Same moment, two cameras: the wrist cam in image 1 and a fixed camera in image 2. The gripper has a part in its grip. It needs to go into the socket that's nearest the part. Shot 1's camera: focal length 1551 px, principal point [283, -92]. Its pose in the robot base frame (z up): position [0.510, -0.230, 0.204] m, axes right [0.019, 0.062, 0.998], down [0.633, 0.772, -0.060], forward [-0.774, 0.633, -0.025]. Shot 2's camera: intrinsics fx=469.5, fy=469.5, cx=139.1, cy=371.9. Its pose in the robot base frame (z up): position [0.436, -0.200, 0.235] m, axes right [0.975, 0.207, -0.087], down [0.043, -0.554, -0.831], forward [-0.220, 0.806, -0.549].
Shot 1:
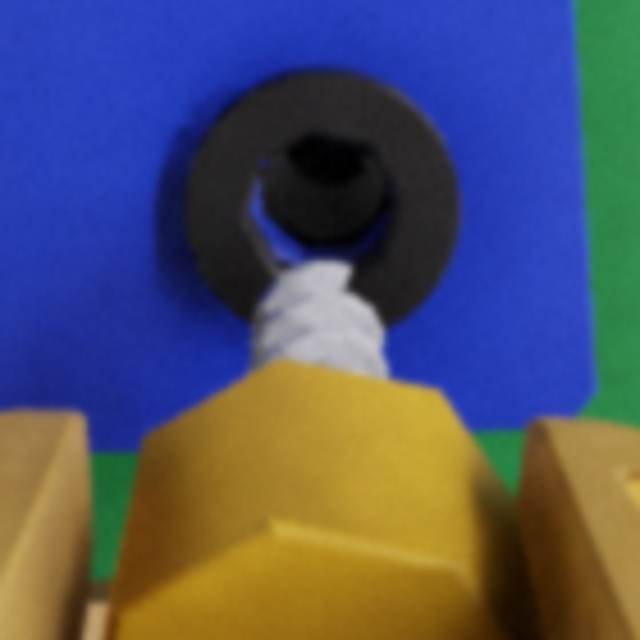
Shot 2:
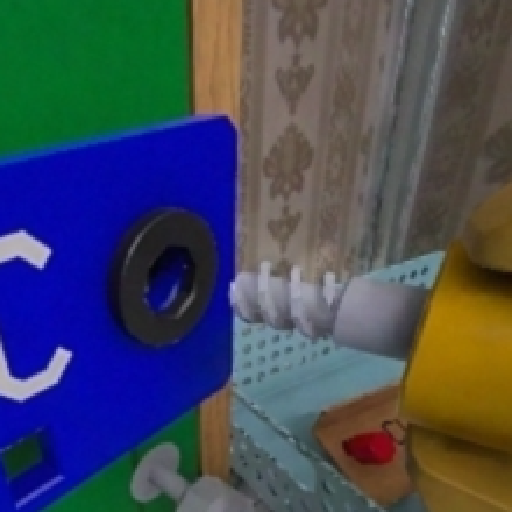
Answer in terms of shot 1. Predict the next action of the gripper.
Tilt the part's rear end 11.6 degrees toward the top of the picture, pivoting on its leading end. Shift the part 5.9 mm toward the top of the picture. Then guide it straight in.
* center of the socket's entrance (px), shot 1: [321, 210]
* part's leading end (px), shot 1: [316, 311]
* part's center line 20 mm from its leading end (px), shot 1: [317, 458]
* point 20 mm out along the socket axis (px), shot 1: [322, 276]
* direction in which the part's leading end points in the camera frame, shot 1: [0.02, -0.25, 0.97]
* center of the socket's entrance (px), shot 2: [173, 282]
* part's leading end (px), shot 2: [238, 288]
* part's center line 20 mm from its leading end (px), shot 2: [363, 314]
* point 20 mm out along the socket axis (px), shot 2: [270, 315]
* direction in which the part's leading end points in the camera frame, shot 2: [-0.80, -0.28, 0.53]
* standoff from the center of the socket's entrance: 9.3 mm
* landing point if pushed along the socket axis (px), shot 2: [197, 276]
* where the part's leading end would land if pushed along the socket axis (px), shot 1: [316, 277]
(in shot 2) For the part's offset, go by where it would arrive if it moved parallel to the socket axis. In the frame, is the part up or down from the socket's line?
It's up from the line in the frame.
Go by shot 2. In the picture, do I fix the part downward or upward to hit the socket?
Fix it downward in the picture.
